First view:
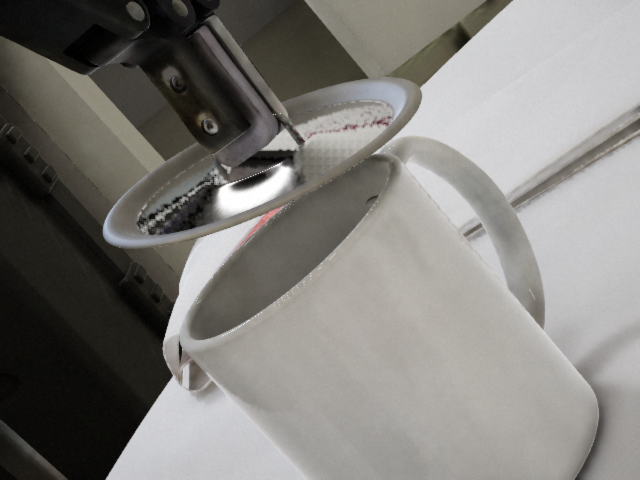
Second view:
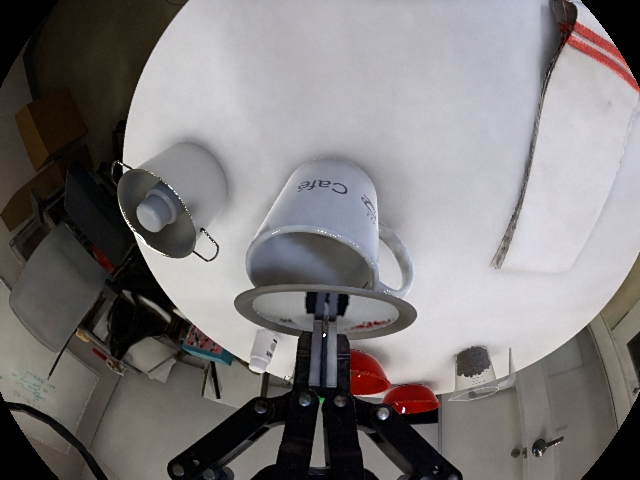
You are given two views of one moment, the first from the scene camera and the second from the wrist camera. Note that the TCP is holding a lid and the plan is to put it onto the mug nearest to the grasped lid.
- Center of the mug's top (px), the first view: (284, 245)
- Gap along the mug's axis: 19.5 mm
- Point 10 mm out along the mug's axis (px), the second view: (305, 295)
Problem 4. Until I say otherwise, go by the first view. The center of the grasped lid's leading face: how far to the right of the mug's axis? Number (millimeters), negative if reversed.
10.6
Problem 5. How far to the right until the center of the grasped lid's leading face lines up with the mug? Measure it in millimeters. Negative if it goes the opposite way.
-10.6
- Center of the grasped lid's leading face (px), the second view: (325, 316)
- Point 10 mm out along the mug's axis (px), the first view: (262, 220)
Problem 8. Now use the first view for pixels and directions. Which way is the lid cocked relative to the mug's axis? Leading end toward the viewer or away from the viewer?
Away
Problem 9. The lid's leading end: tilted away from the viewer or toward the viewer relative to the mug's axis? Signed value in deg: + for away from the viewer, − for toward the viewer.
5
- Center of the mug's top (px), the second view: (309, 282)
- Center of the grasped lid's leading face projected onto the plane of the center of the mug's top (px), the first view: (307, 216)
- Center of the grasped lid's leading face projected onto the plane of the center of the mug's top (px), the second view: (329, 289)
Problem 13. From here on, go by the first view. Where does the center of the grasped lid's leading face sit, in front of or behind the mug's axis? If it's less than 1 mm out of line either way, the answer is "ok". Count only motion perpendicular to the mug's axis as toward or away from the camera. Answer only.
Behind
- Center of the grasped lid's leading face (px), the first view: (264, 166)
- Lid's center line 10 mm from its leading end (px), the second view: (323, 333)
